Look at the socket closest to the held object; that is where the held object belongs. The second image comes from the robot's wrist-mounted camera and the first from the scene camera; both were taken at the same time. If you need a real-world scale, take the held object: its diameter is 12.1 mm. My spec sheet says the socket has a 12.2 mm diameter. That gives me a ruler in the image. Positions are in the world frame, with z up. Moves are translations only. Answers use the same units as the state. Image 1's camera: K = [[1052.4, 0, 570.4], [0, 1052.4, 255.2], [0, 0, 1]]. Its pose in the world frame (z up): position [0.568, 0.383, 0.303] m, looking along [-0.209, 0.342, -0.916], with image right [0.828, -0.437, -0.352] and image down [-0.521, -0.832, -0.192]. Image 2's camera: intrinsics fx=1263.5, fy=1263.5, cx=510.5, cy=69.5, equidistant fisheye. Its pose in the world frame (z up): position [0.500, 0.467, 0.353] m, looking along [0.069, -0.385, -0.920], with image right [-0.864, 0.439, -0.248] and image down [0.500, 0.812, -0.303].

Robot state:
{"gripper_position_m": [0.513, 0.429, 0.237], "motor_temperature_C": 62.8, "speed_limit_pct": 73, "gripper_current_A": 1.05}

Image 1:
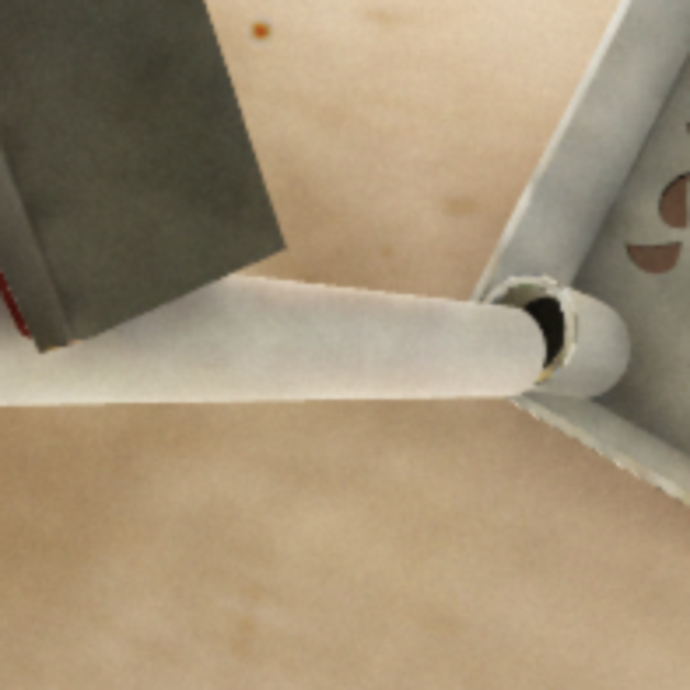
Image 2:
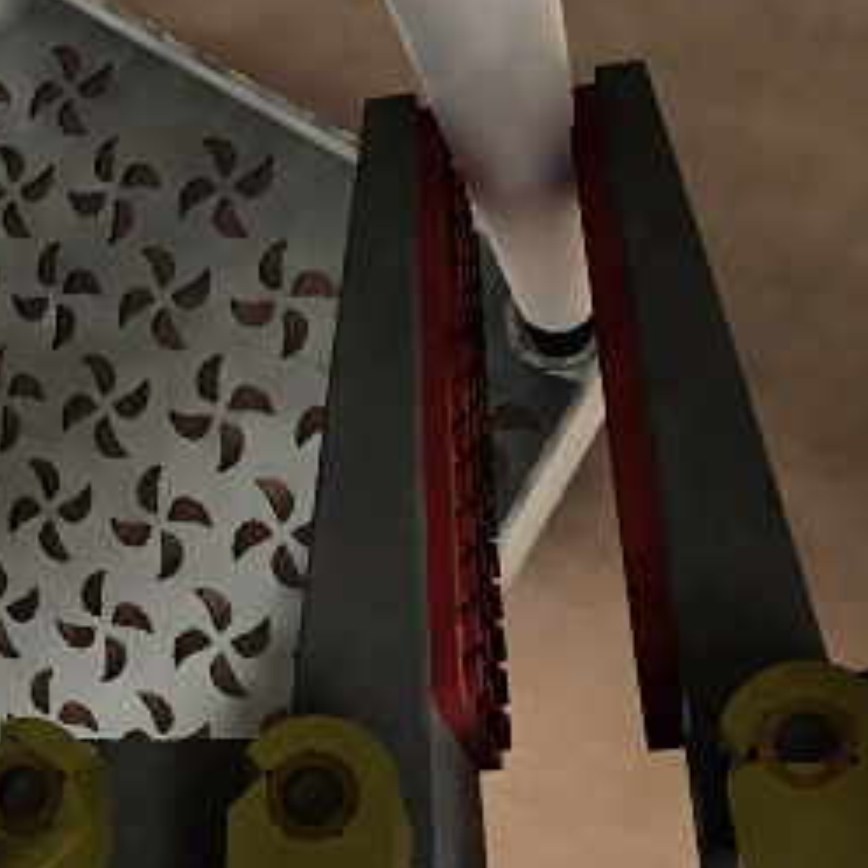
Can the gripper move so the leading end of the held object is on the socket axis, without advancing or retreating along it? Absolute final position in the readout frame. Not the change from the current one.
[0.515, 0.432, 0.237]
